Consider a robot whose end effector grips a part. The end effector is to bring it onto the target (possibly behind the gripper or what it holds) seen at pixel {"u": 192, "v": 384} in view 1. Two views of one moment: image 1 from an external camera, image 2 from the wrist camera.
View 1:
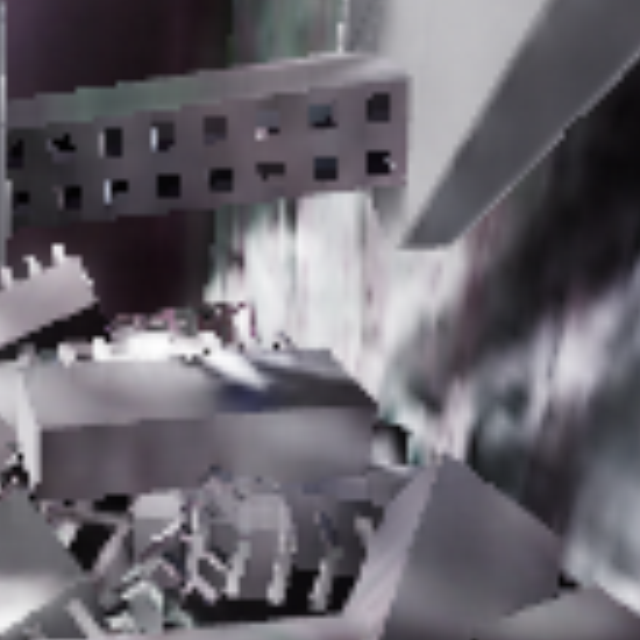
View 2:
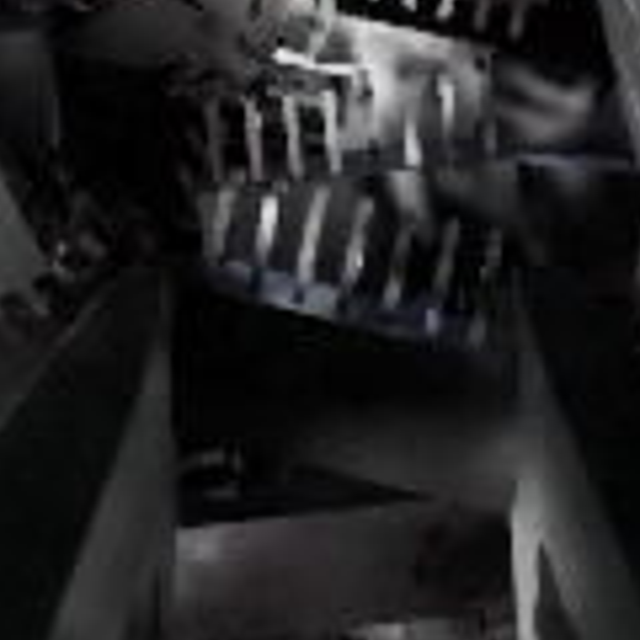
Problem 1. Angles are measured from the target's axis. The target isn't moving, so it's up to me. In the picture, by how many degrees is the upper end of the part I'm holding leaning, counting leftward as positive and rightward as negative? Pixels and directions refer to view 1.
9°
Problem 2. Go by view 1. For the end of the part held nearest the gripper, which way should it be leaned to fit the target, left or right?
right
